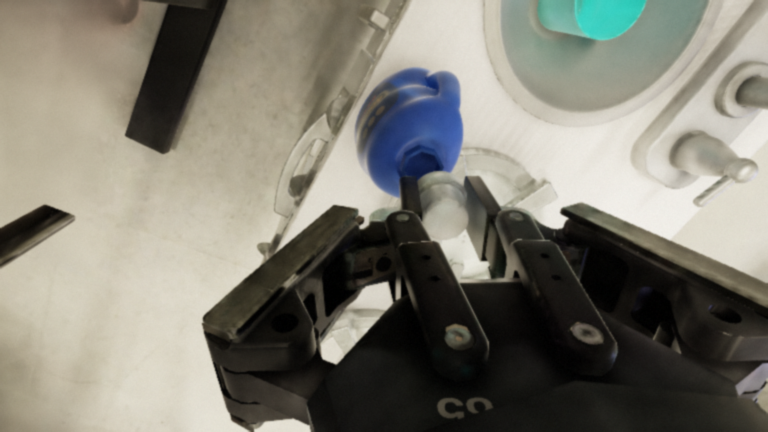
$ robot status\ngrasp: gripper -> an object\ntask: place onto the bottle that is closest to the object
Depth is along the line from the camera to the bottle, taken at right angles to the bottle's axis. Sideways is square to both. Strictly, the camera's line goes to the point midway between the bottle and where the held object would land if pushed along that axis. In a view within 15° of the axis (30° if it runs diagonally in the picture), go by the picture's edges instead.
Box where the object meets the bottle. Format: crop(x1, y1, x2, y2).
crop(380, 120, 500, 240)
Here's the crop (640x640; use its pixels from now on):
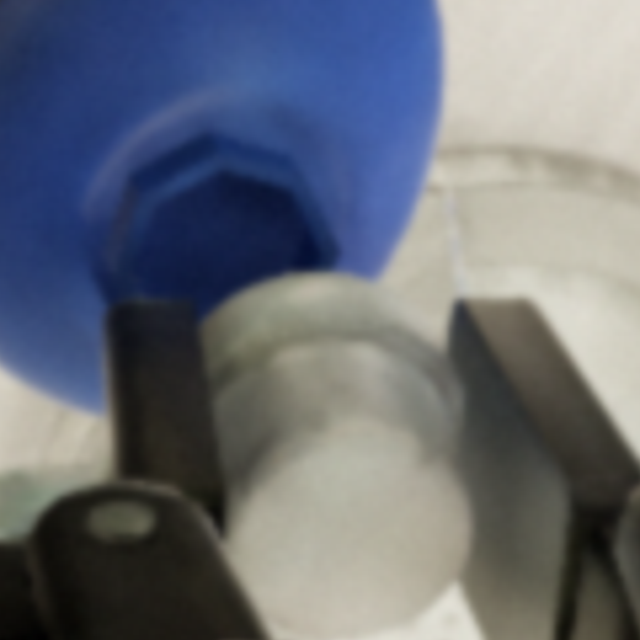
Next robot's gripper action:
Swing the object's rear end 6 deg to the right and 3 deg toward the viewer, pivoting on its leading end. Move the object 12.6 mm toward the viewer. Then slide it straight on.
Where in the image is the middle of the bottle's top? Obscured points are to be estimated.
(226, 265)
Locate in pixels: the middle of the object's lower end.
(307, 398)
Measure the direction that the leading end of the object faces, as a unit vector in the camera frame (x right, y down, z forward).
[-0.02, -0.52, 0.85]
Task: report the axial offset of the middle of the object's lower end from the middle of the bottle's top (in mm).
4.6 mm
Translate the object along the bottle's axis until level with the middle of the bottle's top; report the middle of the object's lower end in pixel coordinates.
(296, 377)
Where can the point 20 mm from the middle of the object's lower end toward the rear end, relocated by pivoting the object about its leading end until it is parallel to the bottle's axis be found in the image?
(362, 498)
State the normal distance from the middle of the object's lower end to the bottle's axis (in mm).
12.6 mm
